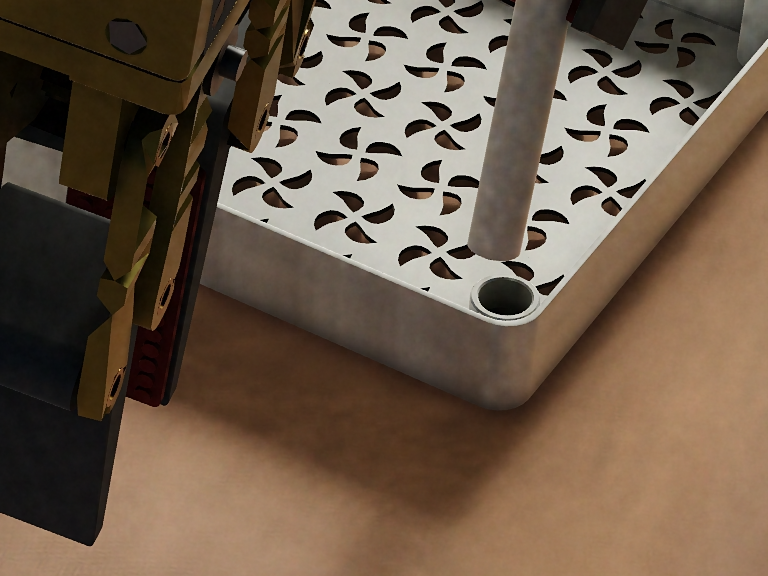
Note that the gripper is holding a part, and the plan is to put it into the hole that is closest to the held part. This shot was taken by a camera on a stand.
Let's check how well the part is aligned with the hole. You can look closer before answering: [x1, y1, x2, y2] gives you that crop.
[340, 20, 660, 340]
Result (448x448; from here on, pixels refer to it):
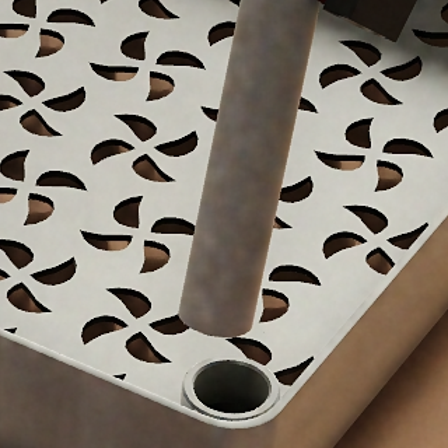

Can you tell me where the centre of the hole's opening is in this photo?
(231, 386)

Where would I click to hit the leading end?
(215, 320)

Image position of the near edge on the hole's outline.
(229, 412)

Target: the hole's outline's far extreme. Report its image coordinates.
(233, 361)

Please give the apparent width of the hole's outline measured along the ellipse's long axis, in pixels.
76 px

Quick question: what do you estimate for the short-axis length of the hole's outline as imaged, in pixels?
50 px

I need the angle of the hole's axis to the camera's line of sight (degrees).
49 degrees

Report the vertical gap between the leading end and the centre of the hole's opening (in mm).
13.6 mm

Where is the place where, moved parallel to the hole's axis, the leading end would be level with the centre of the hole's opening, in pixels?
(209, 383)

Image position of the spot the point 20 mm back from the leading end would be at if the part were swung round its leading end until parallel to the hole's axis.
(223, 224)

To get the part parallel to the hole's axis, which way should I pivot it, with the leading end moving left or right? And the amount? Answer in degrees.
right, 6 degrees

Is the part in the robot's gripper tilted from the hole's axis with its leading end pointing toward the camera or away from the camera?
toward

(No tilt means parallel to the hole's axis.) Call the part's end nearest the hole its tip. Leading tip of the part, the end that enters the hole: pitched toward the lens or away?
Toward the lens

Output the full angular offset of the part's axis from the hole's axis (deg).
15 degrees
